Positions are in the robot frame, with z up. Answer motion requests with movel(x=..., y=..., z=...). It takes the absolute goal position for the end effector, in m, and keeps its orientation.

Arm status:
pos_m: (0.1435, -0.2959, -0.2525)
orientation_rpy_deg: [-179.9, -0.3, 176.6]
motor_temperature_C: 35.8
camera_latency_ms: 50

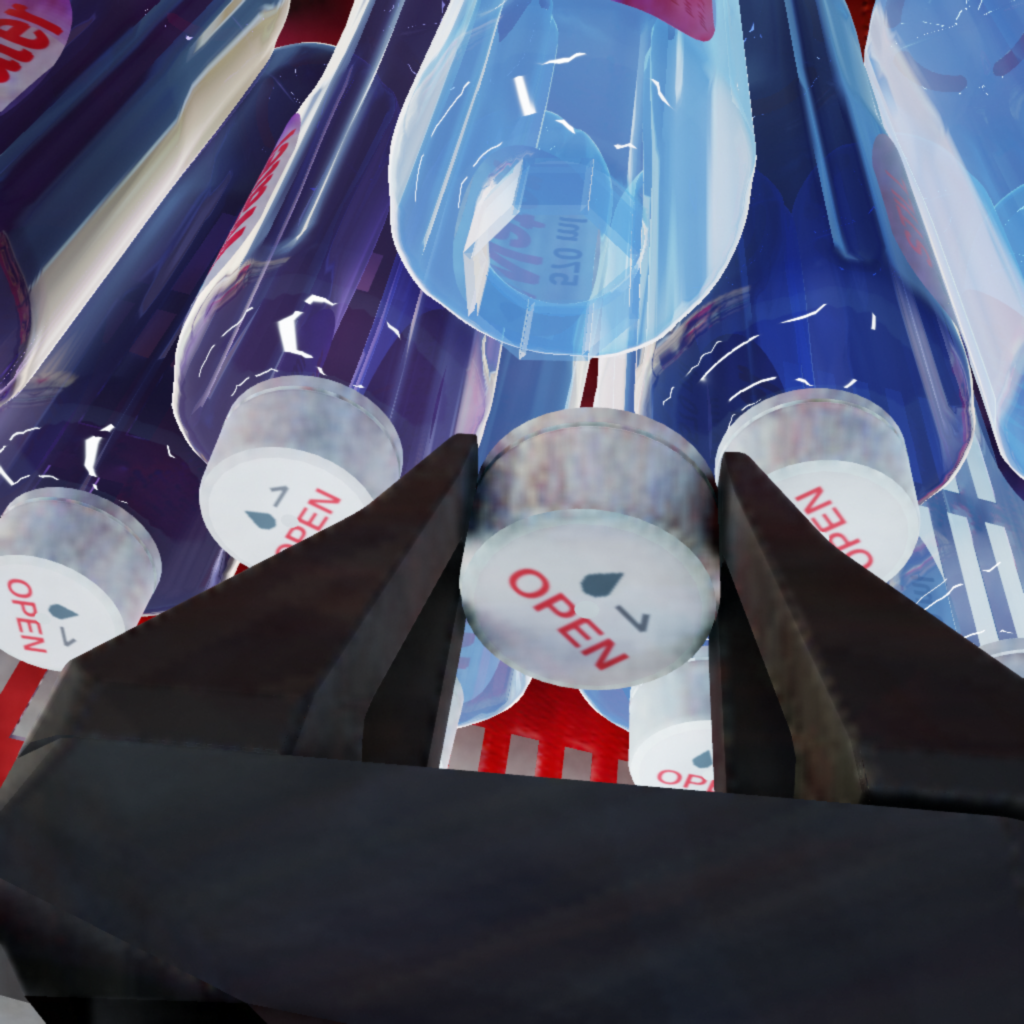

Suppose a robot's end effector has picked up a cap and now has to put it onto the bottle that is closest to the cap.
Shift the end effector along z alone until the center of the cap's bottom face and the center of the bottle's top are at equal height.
movel(x=0.1435, y=-0.2959, z=-0.2819)
